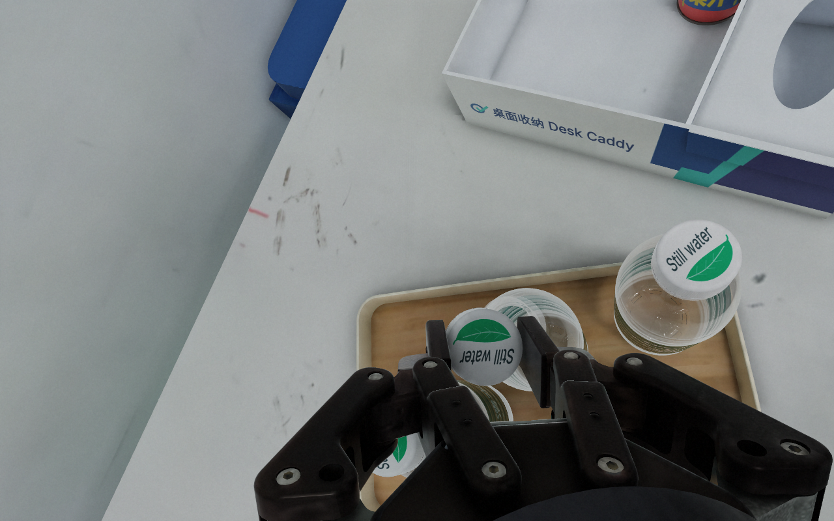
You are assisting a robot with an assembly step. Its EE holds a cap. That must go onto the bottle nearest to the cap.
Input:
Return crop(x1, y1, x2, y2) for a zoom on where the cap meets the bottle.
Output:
crop(400, 250, 600, 450)
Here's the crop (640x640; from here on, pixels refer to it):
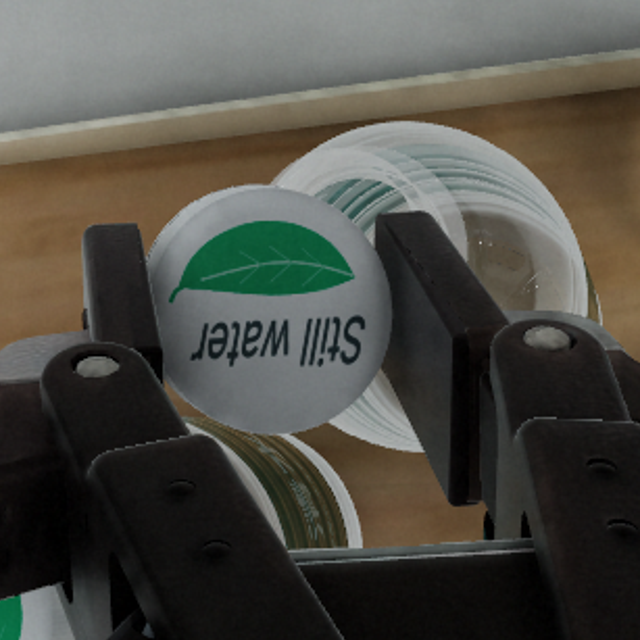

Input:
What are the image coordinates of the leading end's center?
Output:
(255, 303)

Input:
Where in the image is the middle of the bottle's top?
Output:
(338, 234)

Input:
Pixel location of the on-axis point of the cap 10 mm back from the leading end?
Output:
(265, 307)

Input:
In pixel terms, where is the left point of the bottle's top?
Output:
(251, 238)

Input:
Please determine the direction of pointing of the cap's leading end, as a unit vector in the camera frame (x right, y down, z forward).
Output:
[0.00, 0.12, 0.99]

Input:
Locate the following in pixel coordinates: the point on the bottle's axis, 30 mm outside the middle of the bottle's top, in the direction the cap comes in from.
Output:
(293, 204)

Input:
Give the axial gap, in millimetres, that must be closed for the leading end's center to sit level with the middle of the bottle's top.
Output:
Can't tell exactly when looking along the axis: about 0 to 20 mm. A side view would settle it.

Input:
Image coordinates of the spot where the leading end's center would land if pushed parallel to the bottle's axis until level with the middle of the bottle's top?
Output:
(273, 310)

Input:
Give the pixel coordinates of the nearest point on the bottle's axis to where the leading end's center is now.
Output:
(323, 224)

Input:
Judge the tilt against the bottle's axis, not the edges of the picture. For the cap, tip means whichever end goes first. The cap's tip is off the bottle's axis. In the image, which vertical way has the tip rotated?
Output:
Up

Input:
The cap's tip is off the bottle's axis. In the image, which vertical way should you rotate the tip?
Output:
Down

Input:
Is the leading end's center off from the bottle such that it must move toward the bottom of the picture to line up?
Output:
No

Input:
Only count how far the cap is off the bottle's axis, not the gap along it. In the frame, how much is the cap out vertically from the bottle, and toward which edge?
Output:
10.5 mm, toward the bottom edge

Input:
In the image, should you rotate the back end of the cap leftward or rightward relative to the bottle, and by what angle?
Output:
Leftward, 21.0°

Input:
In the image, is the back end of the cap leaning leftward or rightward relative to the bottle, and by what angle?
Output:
Rightward, 21.0°

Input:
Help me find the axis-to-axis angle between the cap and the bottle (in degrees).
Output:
22.8
